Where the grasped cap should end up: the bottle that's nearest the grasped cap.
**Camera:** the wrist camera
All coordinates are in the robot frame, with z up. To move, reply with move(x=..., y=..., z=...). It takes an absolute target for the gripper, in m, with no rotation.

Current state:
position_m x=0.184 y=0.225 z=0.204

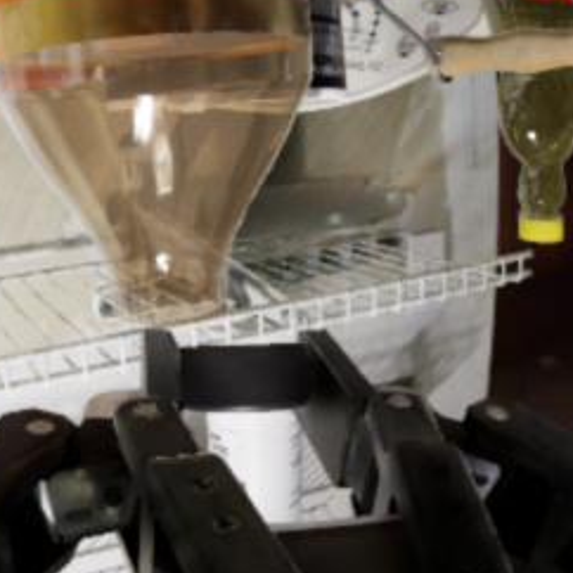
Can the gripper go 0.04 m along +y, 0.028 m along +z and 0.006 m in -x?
move(x=0.178, y=0.265, z=0.232)
